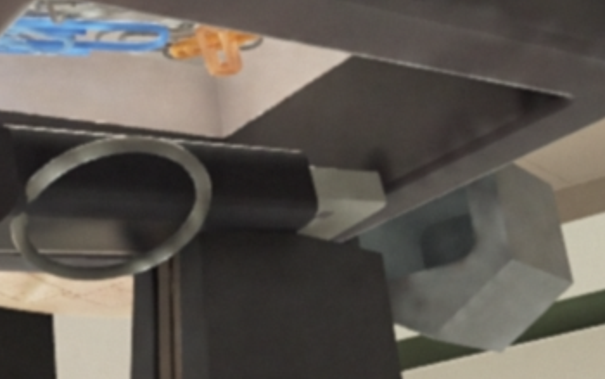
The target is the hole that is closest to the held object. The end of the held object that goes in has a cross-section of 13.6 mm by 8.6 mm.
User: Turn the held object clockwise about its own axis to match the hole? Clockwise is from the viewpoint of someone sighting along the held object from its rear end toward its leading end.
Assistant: Yes
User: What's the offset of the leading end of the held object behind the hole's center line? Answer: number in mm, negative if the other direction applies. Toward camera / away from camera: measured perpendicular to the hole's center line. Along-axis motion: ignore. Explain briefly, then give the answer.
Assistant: Leading end at (349, 207), hole at (413, 228)
Gap along the axis ≈ 22.4 mm
Pushed straight in, it lands at (429, 237)
Its miss has a component of 17.8 px toward the viewer
Scale that way ≈ 6.64 px/mm
Offset = 17.8 / 6.64 = 2.7 mm
Final answer: -2.7
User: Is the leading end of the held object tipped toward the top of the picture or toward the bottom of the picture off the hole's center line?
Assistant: Up
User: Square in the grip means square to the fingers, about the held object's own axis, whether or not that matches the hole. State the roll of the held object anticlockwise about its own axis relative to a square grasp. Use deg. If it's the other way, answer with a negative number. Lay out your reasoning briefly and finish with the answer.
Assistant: Across its leading end, its midline runs from (345, 190) to (354, 225)
Square in the fingers, that would run from (345, 189) to (354, 225)
So it's rolled about 2° anticlockwise
Final answer: 2
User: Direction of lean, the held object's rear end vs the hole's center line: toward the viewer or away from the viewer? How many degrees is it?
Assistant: Away, 15°
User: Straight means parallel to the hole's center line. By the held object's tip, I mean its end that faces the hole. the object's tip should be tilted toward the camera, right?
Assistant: no
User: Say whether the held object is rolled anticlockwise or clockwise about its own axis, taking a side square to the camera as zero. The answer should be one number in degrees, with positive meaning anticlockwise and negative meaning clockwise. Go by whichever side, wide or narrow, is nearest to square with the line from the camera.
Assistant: 25
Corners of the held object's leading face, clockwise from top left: (314, 209), (377, 169), (387, 205), (322, 243)
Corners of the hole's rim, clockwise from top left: (353, 202), (461, 170), (478, 256), (366, 285)
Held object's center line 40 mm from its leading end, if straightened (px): (138, 129)
